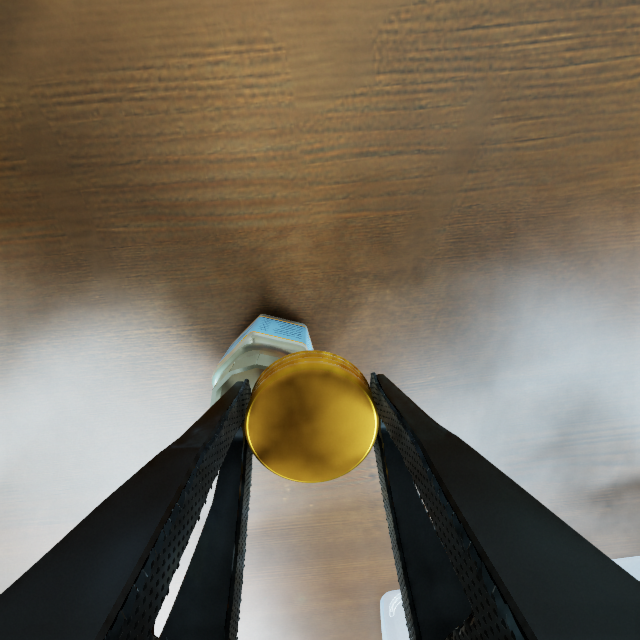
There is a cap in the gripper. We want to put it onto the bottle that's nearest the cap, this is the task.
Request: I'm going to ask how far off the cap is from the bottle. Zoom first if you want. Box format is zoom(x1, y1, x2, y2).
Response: zoom(120, 250, 460, 590)
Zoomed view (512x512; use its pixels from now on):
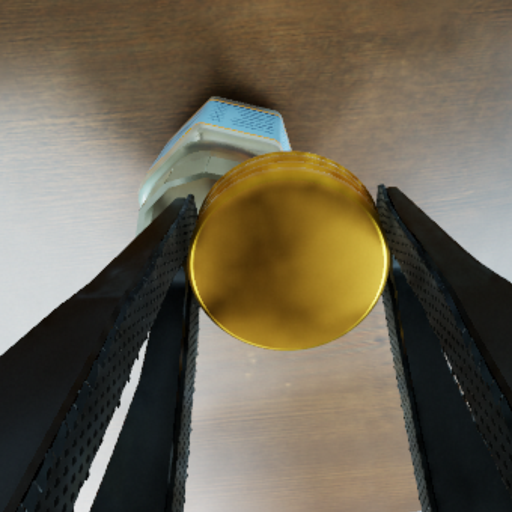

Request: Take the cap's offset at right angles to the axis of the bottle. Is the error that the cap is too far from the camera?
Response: No

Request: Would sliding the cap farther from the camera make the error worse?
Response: No

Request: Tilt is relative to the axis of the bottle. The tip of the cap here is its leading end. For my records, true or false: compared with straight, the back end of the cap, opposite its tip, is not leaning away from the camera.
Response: True

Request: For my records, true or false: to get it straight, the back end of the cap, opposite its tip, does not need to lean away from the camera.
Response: False

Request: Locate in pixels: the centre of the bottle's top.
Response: (211, 240)

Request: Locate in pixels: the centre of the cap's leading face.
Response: (288, 237)

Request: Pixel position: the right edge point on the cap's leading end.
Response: (379, 247)

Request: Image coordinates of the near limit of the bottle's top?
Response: (218, 173)

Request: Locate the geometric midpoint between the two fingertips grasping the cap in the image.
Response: (288, 215)

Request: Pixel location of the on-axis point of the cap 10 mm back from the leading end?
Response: (289, 264)

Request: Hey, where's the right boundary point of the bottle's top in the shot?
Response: (286, 248)

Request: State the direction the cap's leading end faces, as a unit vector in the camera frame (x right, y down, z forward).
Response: [-0.04, -0.23, 0.97]

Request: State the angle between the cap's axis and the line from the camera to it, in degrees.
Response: 31 deg

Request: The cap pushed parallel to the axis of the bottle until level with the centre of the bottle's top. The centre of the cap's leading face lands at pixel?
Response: (288, 226)
